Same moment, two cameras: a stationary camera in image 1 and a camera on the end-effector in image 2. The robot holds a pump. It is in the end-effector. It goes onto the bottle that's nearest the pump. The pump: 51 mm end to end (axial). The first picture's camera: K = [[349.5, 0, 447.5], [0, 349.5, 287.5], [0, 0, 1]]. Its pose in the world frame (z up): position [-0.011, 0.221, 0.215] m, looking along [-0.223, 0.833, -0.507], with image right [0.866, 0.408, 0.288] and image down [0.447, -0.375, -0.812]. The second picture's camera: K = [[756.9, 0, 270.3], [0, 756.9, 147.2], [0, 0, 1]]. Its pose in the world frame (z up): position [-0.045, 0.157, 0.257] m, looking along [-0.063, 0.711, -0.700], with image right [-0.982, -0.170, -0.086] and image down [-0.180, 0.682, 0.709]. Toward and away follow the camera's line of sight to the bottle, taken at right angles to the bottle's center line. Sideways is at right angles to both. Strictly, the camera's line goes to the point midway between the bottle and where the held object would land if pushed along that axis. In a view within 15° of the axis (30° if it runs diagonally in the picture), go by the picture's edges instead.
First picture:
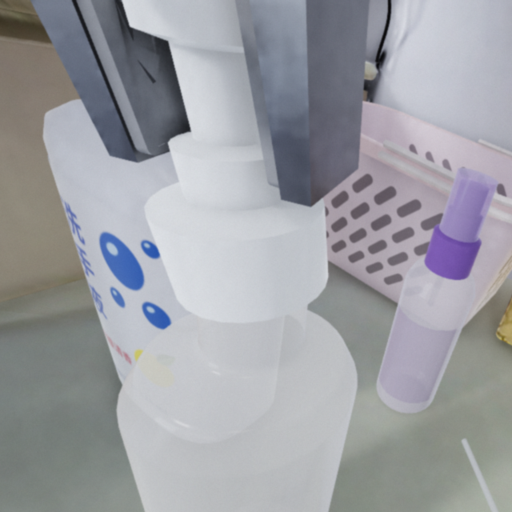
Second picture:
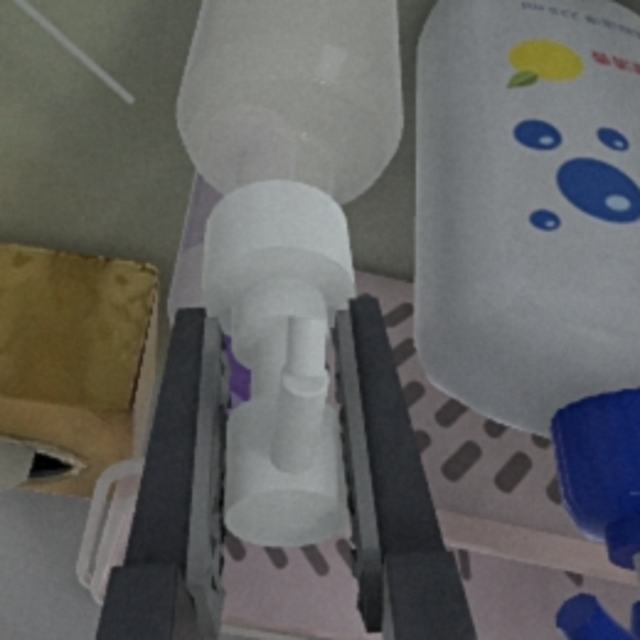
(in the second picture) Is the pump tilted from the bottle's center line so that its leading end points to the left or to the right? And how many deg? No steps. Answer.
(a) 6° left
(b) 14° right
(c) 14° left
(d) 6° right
a
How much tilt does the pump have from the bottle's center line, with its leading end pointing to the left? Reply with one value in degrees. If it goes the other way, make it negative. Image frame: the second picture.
6
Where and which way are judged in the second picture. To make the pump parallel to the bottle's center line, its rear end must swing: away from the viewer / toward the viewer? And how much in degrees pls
9° away
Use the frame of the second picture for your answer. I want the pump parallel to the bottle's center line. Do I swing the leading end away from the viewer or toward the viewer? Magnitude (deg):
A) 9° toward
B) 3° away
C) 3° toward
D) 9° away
A
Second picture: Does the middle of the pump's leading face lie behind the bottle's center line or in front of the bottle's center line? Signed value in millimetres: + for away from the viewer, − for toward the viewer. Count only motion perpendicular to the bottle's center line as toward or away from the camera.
0.4
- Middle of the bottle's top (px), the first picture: (254, 335)
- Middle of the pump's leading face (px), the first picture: (258, 279)
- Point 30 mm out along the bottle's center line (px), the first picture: (256, 199)
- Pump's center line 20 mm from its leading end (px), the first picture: (233, 175)
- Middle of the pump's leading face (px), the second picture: (276, 231)
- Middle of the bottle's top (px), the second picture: (283, 171)
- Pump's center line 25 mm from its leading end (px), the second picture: (281, 345)
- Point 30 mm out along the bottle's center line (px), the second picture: (270, 307)
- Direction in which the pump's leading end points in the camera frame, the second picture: [-0.03, -0.60, 0.80]
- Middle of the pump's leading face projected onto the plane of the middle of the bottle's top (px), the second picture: (282, 172)
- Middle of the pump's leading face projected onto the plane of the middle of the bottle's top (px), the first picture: (257, 335)
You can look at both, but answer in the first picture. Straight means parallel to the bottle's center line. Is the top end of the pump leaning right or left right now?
Left
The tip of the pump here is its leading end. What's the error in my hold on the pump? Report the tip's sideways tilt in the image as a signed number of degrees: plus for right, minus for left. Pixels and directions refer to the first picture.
10°
